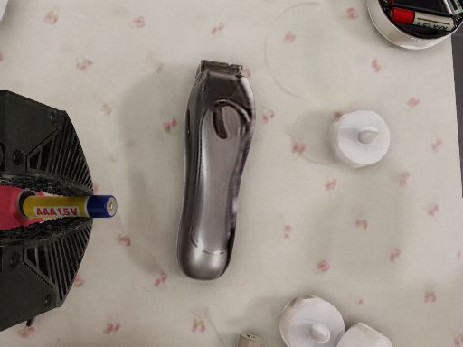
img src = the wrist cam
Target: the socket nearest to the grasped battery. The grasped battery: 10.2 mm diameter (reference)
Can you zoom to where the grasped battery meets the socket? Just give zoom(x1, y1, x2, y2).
zoom(0, 130, 120, 250)
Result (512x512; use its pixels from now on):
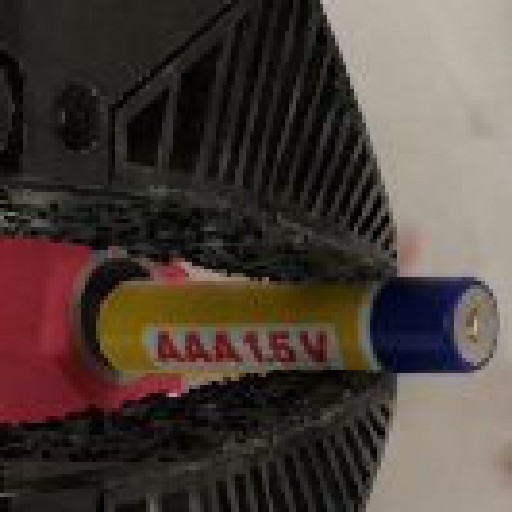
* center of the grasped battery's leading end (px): (127, 326)
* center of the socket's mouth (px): (122, 314)
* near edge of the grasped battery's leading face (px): (92, 329)
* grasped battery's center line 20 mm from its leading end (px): (281, 326)
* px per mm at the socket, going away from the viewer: 6.5
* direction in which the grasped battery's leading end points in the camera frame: [-0.96, 0.03, 0.29]
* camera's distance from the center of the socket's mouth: 23.3 cm
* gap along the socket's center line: 4 mm
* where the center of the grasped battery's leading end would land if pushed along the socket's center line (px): (97, 329)
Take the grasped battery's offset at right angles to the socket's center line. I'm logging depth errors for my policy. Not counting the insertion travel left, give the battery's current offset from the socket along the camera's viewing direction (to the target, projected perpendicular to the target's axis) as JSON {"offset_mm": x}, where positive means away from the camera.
{"offset_mm": -4}
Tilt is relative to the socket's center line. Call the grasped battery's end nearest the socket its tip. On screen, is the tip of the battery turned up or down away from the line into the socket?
up
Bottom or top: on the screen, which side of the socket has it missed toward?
bottom
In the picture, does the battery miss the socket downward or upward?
It misses downward in the picture.
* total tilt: 3°
